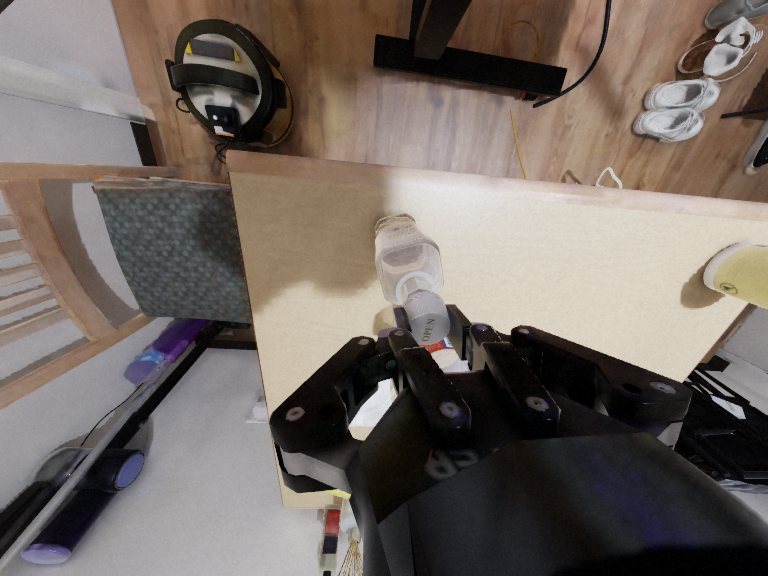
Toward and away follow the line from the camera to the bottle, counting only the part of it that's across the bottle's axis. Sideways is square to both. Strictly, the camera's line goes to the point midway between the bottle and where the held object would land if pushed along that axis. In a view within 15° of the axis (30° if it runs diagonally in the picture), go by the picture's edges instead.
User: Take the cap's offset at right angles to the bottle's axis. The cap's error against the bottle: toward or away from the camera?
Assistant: Away
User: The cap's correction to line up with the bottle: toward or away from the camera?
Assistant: Toward
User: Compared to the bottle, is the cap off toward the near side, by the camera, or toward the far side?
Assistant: Toward the far side, 3 mm.
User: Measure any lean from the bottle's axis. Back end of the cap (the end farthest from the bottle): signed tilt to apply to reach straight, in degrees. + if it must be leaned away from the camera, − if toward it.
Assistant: -10.2°
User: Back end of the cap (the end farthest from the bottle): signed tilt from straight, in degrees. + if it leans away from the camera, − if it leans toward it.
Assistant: 10.2°
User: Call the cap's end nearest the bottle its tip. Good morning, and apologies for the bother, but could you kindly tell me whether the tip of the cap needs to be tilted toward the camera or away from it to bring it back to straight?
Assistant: Away
